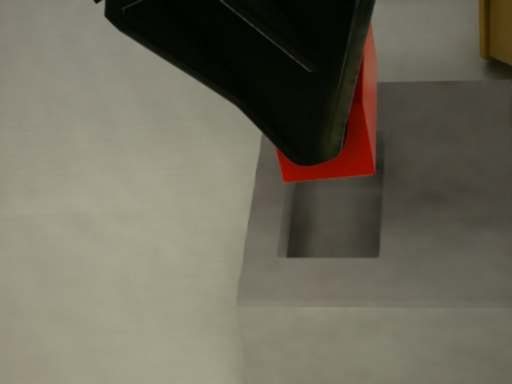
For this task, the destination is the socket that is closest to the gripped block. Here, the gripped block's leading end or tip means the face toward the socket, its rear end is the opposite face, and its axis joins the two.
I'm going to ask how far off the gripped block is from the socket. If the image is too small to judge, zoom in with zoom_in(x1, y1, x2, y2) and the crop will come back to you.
zoom_in(212, 0, 512, 300)
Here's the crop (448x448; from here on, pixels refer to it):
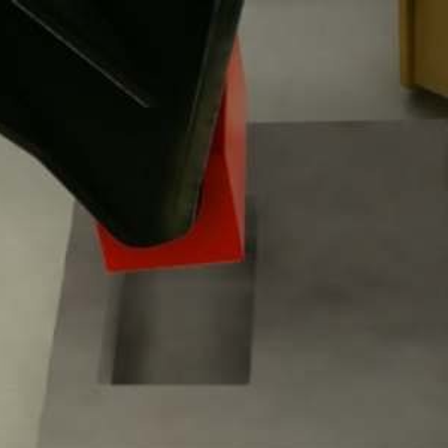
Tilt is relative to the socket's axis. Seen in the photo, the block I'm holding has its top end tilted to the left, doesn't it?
Yes
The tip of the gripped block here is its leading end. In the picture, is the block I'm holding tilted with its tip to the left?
No
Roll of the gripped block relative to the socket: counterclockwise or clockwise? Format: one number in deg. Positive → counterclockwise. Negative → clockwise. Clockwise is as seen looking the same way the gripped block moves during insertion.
1
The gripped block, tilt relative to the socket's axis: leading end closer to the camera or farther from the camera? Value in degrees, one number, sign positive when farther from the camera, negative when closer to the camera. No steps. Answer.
-1
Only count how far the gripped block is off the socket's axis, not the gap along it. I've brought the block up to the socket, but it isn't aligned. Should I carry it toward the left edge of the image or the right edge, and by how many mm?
The left edge, 1.5 mm
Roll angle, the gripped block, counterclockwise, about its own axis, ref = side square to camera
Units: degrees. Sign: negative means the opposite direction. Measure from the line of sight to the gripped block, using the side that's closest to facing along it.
-9
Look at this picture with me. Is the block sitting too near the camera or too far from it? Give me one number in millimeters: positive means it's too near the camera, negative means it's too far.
-8.2 mm
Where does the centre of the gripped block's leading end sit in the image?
(180, 180)
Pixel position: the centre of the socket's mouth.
(181, 285)
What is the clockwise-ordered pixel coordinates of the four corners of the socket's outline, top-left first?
(120, 197), (259, 195), (249, 384), (96, 384)
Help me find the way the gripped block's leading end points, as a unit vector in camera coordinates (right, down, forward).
[0.19, 0.73, 0.65]
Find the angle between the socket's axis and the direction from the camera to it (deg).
48 deg
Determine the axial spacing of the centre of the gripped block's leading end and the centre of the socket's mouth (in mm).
19.4 mm
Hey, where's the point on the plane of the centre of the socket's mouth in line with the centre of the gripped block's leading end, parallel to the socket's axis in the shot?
(186, 257)
